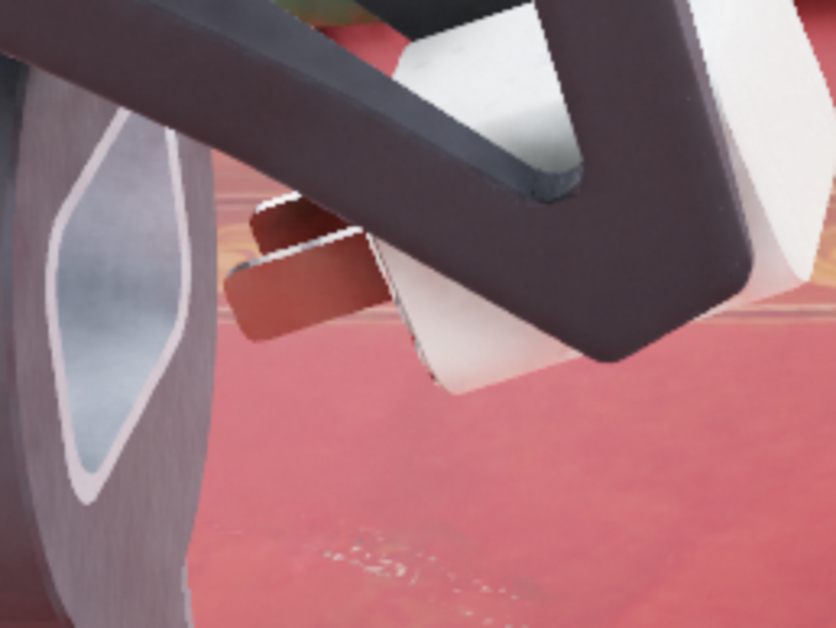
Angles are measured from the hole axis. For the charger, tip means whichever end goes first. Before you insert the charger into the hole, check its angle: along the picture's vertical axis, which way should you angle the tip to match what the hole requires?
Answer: Up

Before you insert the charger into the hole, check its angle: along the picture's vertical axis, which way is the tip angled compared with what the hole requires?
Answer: Down

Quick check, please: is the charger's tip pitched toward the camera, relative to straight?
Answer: No
